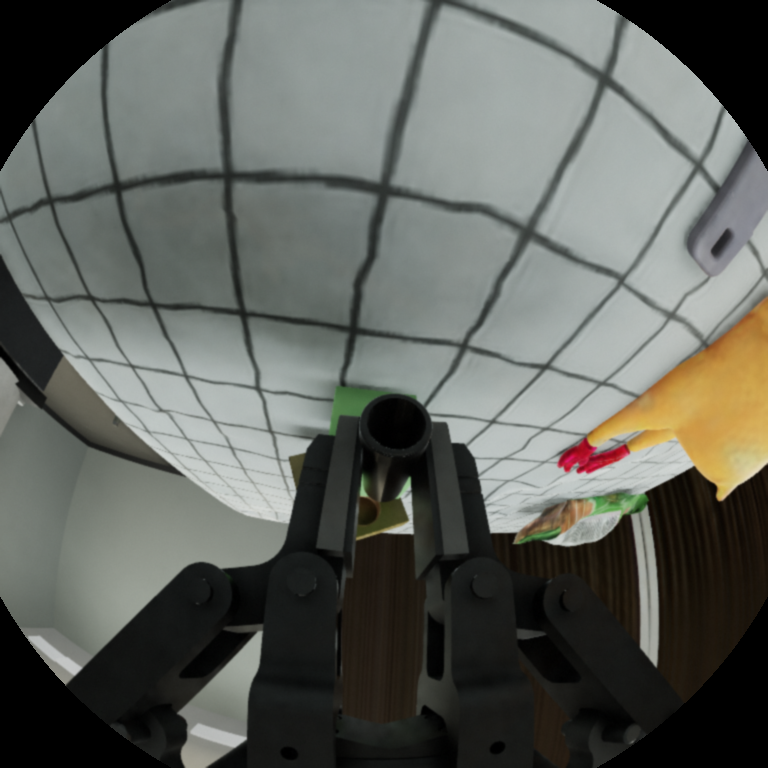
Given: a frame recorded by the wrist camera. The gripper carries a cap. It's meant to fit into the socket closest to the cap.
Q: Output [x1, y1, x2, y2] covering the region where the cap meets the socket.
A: [270, 410, 460, 600]
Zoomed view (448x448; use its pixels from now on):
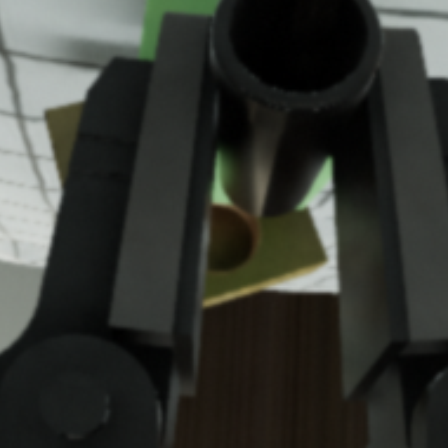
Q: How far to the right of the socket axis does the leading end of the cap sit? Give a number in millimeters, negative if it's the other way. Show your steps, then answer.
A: Leading end at (265, 174), socket at (218, 232)
Gap along the axis ≈ 49.9 mm
Pushed straight in, it lands at (234, 235)
Its miss has a component of 15.8 px right
Scale that way ≈ 4.76 px/mm
Offset = 15.8 / 4.76 = 3.3 mm
So: 3.3
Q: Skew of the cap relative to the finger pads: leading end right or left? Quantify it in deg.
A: 0°
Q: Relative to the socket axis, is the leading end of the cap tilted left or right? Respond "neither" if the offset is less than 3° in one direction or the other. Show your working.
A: Leading end at (265, 174)
30 mm back along its center line: (284, 89)
If it were straight, that would be at (303, 99)
The difference has a component of 18.0 px left
At about 9.14 px/mm, that's 18.0 / 9.14 = 2.0 mm
Its tail end leans asin(2.0 / 30) = 4° that way, so its leading end points right
So: Right
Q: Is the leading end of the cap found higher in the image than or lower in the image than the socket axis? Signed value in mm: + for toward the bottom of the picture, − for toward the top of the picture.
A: 0.6
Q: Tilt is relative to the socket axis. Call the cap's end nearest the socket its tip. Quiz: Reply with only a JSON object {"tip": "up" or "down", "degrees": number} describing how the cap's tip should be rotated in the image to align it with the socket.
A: {"tip": "up", "degrees": 2}
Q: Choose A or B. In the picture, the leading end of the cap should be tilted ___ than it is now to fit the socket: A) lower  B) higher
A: B
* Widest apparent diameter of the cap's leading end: 94 px
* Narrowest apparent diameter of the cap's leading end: 87 px
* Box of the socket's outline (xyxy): [178, 194, 258, 271]
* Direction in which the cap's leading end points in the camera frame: [-0.07, 0.60, 0.80]
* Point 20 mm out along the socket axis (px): (226, 212)
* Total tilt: 4°
